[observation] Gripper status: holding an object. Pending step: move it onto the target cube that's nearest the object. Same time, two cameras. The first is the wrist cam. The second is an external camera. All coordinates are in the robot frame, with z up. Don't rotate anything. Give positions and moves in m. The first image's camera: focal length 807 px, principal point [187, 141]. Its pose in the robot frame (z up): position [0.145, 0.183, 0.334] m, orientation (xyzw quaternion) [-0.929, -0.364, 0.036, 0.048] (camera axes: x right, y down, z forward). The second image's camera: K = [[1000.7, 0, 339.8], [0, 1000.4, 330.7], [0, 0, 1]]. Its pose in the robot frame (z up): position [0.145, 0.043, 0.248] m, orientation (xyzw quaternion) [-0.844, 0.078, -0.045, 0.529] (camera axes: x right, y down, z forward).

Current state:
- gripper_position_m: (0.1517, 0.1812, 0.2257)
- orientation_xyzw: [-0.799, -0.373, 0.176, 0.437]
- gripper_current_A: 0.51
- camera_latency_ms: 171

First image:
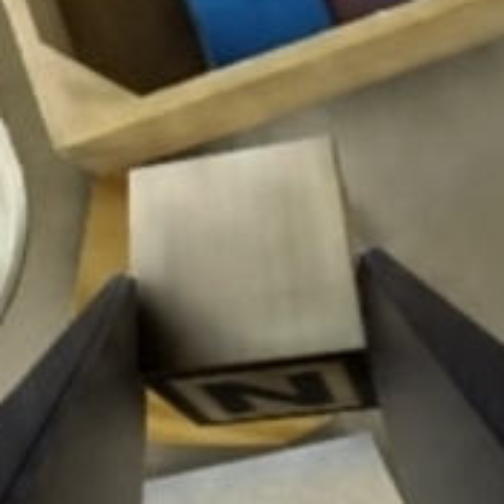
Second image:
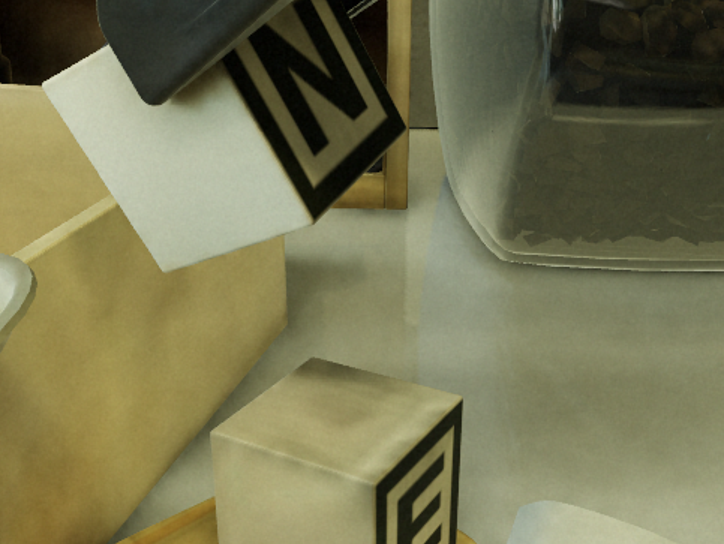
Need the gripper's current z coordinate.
0.2257
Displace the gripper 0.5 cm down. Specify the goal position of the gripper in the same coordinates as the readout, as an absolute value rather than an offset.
(0.1517, 0.1812, 0.2207)
